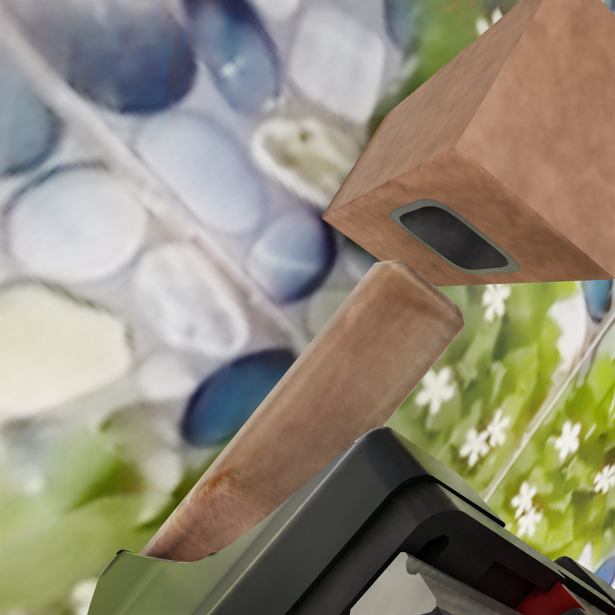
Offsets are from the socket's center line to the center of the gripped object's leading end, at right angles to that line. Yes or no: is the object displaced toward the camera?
No

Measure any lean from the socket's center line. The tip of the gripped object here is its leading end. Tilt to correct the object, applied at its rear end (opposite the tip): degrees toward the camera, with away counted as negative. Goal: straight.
6°

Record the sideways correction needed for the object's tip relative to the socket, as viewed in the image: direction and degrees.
Left, 9°

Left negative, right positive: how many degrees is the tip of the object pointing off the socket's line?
9°
